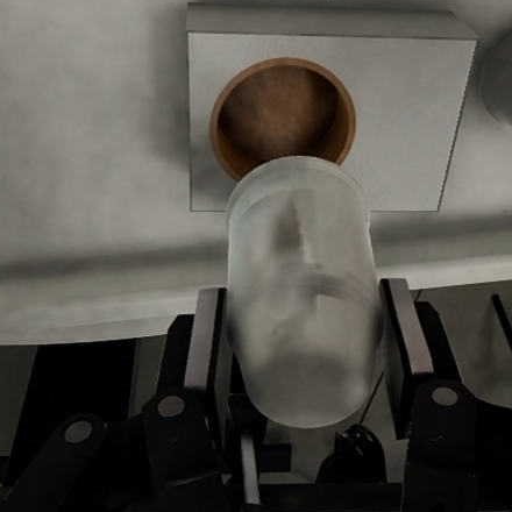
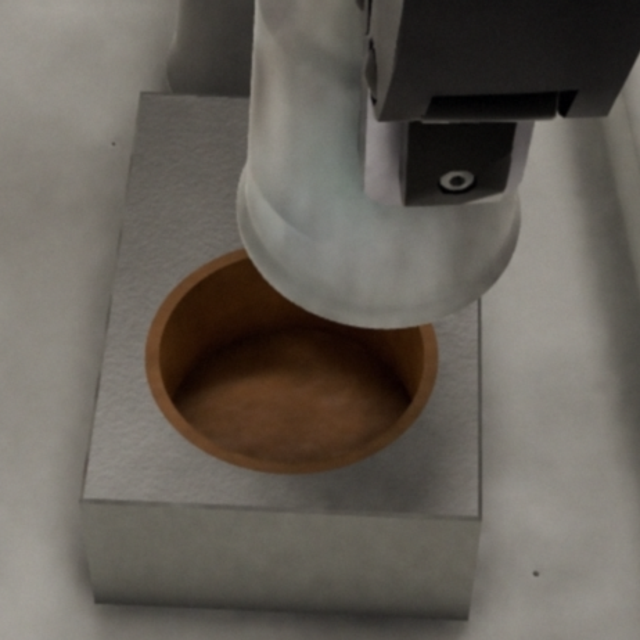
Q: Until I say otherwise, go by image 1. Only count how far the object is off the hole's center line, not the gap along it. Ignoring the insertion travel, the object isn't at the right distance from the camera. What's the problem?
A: It's too far from the camera.
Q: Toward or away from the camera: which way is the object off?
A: Away from the camera
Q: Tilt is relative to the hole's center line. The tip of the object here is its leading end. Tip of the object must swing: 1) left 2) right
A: 1
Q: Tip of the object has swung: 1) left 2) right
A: 2
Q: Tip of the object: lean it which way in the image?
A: Left
